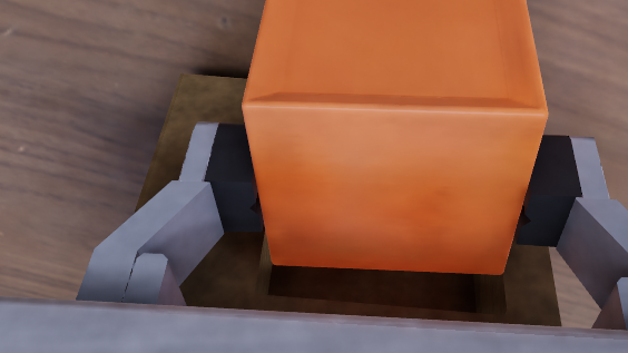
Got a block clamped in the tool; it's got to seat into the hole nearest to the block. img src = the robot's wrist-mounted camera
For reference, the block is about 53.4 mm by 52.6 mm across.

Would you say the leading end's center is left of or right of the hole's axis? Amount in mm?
0.2 mm right
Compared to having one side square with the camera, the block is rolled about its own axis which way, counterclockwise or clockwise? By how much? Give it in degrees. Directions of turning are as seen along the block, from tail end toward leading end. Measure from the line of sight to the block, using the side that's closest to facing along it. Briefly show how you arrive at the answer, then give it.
Across its leading end, its midline runs from (284, 177) to (493, 184)
Square to the camera, that would run from (285, 176) to (493, 185)
So it's rolled about 1° counterclockwise
Answer: 1° counterclockwise
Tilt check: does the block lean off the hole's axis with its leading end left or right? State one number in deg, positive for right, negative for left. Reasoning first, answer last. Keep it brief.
Leading end at (388, 181)
50 mm back along its center line: (394, 29)
If it were straight, that would be at (413, 30)
The difference has a component of 19.4 px left
At about 4.94 px/mm, that's 19.4 / 4.94 = 3.9 mm
Its tail end leans asin(3.9 / 50) = 4° that way, so its leading end points right
Answer: 4
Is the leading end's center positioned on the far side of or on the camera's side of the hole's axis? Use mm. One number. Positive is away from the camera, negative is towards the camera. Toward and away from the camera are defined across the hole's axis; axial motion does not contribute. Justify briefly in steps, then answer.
Leading end at (388, 181), hole at (383, 202)
Gap along the axis ≈ 5.3 mm
Pushed straight in, it lands at (386, 193)
Its miss has a component of 9.6 px away from the camera
Scale that way ≈ 3.1 px/mm
Offset = 9.6 / 3.1 = 3.1 mm
Answer: 3.1
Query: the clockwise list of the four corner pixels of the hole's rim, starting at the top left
(285, 112), (487, 129), (507, 315), (254, 293)
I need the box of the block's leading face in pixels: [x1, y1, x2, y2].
[271, 104, 503, 277]
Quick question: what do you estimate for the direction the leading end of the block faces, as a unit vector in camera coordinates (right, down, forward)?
[0.03, 0.69, 0.73]
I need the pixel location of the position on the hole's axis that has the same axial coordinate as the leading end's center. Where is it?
(385, 190)
